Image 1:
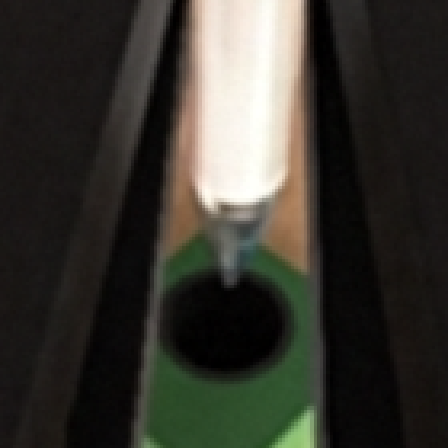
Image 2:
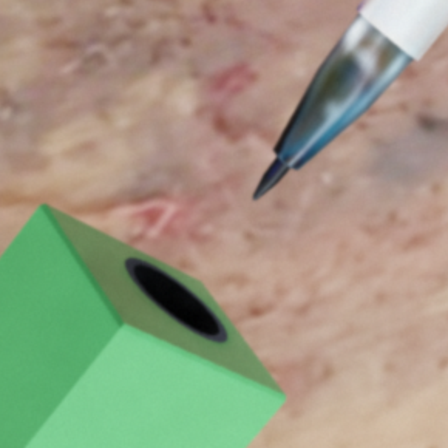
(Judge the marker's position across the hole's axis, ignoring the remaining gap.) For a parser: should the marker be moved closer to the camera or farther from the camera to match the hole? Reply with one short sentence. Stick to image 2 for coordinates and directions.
It should be moved farther from the camera.
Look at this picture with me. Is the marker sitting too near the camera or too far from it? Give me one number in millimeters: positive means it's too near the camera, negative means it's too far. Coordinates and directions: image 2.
+3 mm
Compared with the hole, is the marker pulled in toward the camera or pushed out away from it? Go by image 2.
Pulled in
